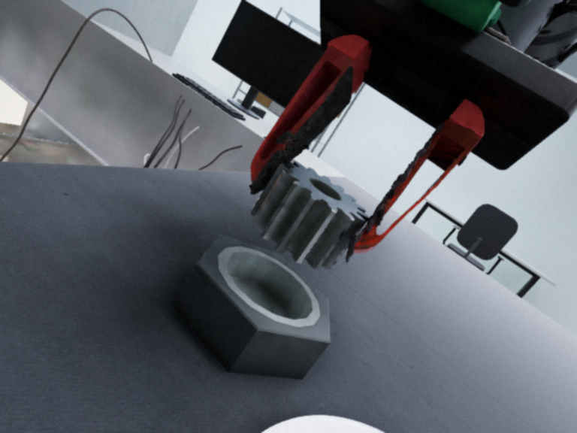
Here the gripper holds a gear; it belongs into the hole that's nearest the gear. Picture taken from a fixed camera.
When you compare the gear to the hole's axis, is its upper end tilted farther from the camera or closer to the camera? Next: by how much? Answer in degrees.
closer, 4°

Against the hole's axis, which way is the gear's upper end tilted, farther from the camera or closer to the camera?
closer

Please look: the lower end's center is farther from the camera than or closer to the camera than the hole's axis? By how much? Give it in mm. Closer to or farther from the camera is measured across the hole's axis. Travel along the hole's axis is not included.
farther, 3.3 mm

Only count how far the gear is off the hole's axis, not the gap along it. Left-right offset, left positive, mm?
2.9 mm
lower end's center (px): (293, 236)
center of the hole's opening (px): (270, 283)
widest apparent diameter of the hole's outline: 100 px
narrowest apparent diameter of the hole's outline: 45 px
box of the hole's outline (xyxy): [226, 251, 312, 319]
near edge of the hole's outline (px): (257, 304)
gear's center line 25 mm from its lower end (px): (325, 189)
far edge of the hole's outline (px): (281, 266)
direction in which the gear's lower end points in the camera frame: [-0.51, 0.79, 0.34]
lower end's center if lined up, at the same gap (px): (297, 242)
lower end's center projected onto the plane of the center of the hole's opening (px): (267, 276)
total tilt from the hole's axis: 4°
